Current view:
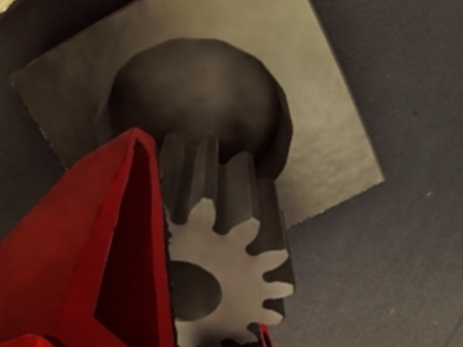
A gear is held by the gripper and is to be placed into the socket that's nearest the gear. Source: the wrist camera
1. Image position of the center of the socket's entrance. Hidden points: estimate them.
(193, 136)

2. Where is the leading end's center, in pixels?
(189, 215)

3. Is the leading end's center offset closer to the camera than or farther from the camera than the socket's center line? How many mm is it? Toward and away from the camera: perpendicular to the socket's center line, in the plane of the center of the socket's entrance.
farther, 17.4 mm

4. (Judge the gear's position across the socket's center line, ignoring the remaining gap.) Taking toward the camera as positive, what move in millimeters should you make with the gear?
17.4 mm

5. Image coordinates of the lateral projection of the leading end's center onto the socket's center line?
(193, 145)

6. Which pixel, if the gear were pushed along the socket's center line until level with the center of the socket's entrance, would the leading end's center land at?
(189, 204)

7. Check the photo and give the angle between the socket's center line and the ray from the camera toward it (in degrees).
22°

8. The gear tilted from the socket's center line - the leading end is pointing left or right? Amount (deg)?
right, 3°

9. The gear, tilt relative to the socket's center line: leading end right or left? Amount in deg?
right, 3°

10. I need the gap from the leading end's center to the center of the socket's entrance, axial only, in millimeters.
5.3 mm

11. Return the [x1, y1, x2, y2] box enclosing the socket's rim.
[94, 38, 291, 221]

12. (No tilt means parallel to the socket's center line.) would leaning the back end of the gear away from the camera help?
no

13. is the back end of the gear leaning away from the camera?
yes

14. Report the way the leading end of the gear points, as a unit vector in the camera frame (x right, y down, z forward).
[0.06, -0.34, 0.94]

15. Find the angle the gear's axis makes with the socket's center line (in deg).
4°

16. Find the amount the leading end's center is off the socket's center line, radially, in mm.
17.4 mm
